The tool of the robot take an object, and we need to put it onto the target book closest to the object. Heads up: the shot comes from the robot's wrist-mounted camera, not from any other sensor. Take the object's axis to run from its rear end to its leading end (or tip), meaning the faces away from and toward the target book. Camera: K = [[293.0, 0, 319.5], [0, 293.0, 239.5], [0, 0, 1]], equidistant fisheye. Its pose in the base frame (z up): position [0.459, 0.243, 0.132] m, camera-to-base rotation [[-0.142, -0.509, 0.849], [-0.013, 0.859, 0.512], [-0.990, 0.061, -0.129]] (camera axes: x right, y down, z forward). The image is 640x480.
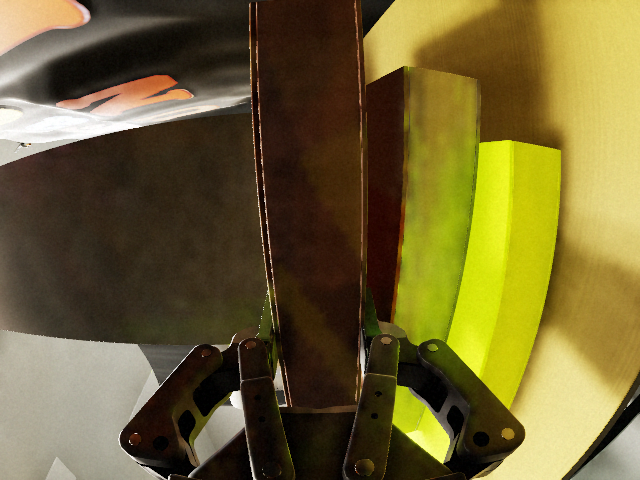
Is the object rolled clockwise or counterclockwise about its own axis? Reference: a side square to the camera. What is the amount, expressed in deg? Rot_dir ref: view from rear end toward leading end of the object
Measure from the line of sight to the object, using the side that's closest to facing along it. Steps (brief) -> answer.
Across its leading end, its midline runs from (333,56) to (339,386)
Square to the camera, that would run from (325,86) to (348,424)
So it's rolled about 23° clockwise
Answer: 23° clockwise

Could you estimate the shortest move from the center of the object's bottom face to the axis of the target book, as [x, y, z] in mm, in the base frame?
[9.0, 8.7, 0.0]

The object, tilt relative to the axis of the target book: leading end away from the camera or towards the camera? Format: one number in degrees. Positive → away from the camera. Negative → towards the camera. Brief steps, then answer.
If it were straight, the object would be seen about 79° from end-on
It's seen about 83° from end-on
Its rear end leans 83 - 79 = 4° away from the camera, so its leading end points towards the camera
Answer: -4

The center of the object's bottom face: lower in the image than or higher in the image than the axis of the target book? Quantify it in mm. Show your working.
Leading end at (339,255), target book at (351,257)
Gap along the axis ≈ 11.8 mm
Pushed straight on, it lands at (355,253)
Its miss has a component of 2.8 px up in the image
Scale that way ≈ 1.36 px/mm
Offset = 2.8 / 1.36 = 2.1 mm
Answer: 2.1 mm higher

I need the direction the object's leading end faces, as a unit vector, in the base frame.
[-0.06, -0.04, -1.00]

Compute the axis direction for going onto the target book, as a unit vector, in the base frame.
[0.00, 0.00, -1.00]

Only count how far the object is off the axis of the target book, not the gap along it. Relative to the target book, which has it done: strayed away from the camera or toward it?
toward

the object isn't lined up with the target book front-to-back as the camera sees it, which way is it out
forward, toward the camera
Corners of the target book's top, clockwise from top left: (330,104), (404,64), (369,442), (331,321)
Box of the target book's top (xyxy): [330, 64, 404, 442]
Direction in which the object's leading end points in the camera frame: [1.00, -0.06, 0.06]
